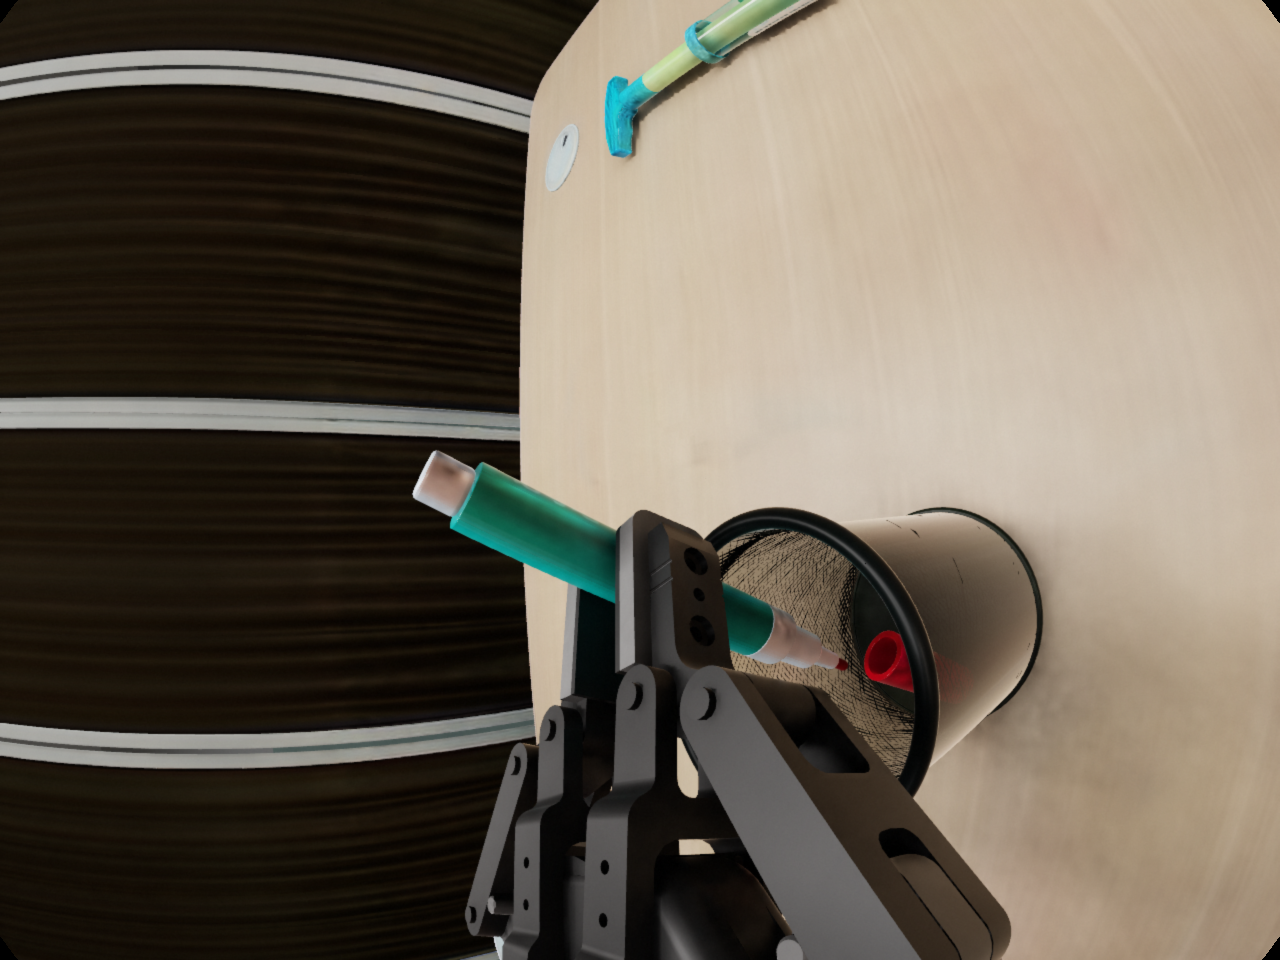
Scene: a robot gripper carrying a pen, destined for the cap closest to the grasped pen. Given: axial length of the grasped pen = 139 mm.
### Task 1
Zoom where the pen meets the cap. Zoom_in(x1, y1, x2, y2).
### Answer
zoom_in(740, 570, 910, 740)
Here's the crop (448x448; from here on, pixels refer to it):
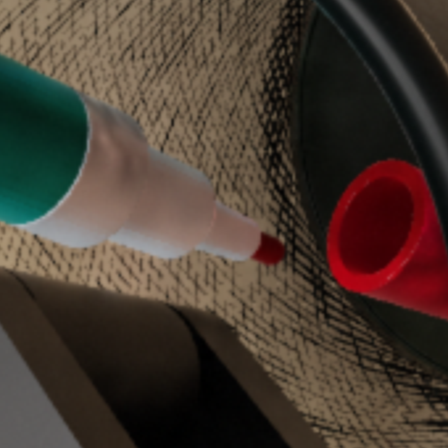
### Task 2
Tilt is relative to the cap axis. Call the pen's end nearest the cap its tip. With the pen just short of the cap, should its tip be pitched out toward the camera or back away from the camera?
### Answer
Out toward the camera
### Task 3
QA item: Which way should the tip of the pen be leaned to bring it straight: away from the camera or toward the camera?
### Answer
The tip should be leaned 11° toward the camera.
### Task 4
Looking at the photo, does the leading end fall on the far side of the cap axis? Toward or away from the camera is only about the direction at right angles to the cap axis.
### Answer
yes
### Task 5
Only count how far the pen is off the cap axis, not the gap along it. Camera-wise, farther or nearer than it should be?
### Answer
Farther
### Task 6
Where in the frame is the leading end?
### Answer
(278, 254)
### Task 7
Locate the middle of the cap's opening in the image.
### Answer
(374, 224)
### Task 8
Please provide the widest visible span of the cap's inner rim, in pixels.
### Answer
103 px
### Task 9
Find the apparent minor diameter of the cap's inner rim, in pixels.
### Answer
66 px
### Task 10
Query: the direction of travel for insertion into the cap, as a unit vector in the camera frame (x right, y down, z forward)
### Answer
[0.88, 0.43, 0.20]
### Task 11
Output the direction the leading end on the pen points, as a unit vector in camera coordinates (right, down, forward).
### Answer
[0.81, 0.45, 0.38]
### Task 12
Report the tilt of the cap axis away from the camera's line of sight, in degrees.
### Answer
48°
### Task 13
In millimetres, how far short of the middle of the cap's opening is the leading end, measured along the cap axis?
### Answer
4.4 mm
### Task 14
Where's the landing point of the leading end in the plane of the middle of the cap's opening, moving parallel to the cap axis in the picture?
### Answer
(303, 263)
